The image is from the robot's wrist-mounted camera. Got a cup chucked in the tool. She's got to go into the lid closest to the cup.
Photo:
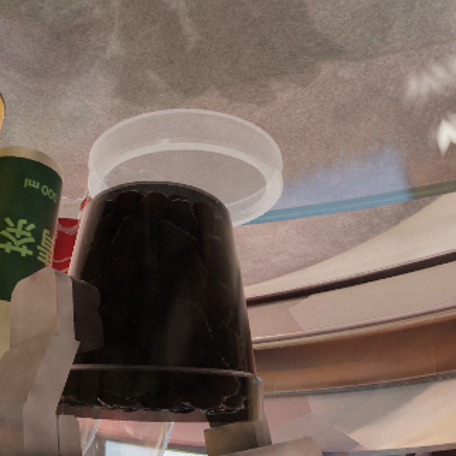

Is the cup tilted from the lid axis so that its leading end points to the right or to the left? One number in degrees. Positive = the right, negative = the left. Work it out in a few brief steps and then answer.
Leading end at (157,219)
50 mm back along its center line: (152,366)
If it were straight, that would be at (151,368)
The difference has a component of 0.5 px to the right
At about 3.3 px/mm, that's 0.5 / 3.3 = 0.2 mm
Its rear end leans asin(0.2 / 50) = 0° that way
Answer: 0

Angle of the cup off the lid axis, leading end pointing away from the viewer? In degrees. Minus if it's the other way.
+4
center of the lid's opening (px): (185,196)
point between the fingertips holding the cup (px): (144,312)
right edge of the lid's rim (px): (268,198)
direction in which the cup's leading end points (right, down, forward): [0.02, -0.87, 0.50]
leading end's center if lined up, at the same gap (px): (185,220)
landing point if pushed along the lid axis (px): (158,196)
